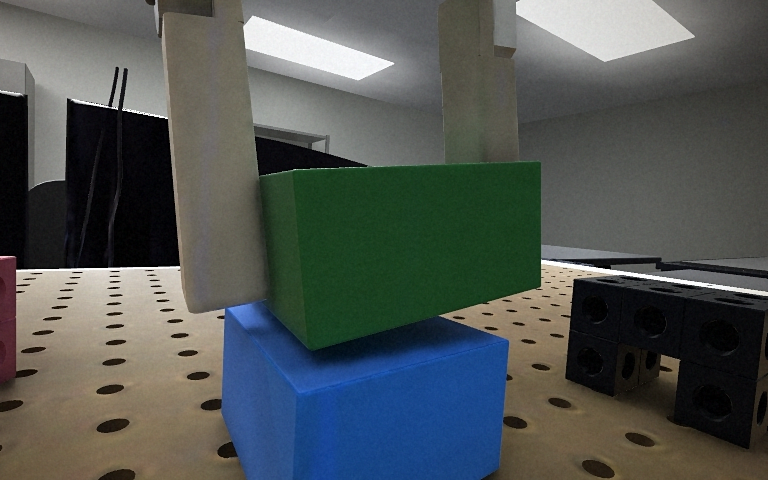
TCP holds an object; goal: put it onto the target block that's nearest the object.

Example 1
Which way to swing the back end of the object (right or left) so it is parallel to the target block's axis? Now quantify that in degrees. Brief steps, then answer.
Leading end at [379, 286]
30 mm back along its center line: [372, 175]
If it were straight, that would be at [385, 176]
The difference has a component of 13.3 px left
At about 3.75 px/mm, that's 13.3 / 3.75 = 3.5 mm
Its back end leans asin(3.5 / 30) = 7° that way, so its leading end points right
Answer: right, 7 degrees
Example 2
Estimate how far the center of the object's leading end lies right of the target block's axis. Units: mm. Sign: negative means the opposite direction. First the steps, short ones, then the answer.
Leading end at [379, 286], target block at [350, 322]
Gap along the axis ≈ 8.5 mm
Pushed straight on, it lands at [377, 316]
Its miss has a component of 26.5 px right
Scale that way ≈ 3.76 px/mm
Offset = 26.5 / 3.76 = 7.0 mm
Answer: 7.0
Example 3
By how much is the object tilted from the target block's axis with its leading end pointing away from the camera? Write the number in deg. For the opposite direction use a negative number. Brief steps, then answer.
If it were straight, the object would be seen about 80° from end-on
It's seen about 75° from end-on
Its back end leans 80 - 75 = 5° closer to the camera, so its leading end points farther from the camera
Answer: 5
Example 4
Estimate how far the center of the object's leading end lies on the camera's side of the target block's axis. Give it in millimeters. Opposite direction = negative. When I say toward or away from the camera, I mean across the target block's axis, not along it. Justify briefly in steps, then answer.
Leading end at [379, 286], target block at [350, 322]
Gap along the axis ≈ 8.5 mm
Pushed straight on, it lands at [377, 316]
Its miss has a component of 7.3 px farther from the camera
Scale that way ≈ 0.98 px/mm
Offset = 7.3 / 0.98 = 7.4 mm
Answer: -7.4
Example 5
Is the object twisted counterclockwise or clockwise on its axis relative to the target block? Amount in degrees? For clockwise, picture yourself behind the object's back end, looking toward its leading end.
clockwise, 5 degrees
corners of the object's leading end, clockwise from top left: [241, 284], [410, 255], [547, 287], [309, 351]
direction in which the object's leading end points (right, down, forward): [0.06, 0.99, 0.14]
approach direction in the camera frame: [-0.06, 1.00, 0.06]
